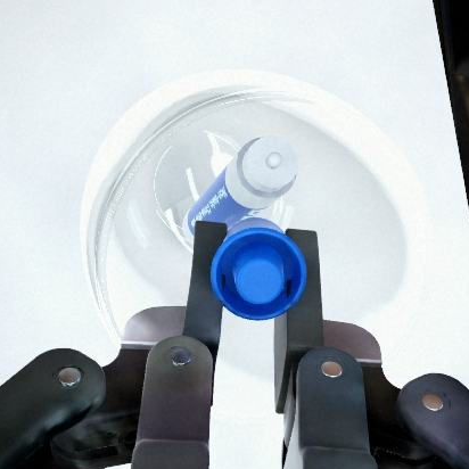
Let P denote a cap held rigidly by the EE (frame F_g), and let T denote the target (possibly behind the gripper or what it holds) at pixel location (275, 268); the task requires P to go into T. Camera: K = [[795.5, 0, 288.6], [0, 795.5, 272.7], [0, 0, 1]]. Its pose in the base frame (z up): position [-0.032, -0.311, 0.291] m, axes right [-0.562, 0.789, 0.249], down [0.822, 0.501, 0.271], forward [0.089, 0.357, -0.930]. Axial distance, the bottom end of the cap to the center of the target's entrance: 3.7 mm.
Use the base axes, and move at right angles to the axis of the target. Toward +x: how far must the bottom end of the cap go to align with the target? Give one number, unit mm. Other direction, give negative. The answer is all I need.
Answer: 1.3

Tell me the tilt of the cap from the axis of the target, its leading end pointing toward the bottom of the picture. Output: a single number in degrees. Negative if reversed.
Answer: 3

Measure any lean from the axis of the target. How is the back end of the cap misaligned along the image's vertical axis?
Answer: Tilted up

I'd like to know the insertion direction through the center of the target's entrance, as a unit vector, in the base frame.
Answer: [0.00, 0.00, -1.00]

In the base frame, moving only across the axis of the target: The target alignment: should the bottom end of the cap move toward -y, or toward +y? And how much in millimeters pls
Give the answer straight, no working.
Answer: +y, 7.6 mm

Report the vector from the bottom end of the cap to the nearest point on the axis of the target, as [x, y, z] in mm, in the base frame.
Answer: [1.3, 7.6, 0.0]

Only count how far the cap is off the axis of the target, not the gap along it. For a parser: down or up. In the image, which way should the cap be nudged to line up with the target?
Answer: down

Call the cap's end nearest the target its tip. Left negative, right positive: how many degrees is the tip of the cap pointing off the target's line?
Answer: 10°
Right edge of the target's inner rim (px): (428, 258)
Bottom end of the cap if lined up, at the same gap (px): (278, 273)
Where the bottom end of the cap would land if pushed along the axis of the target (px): (251, 247)
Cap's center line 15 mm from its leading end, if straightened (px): (270, 268)
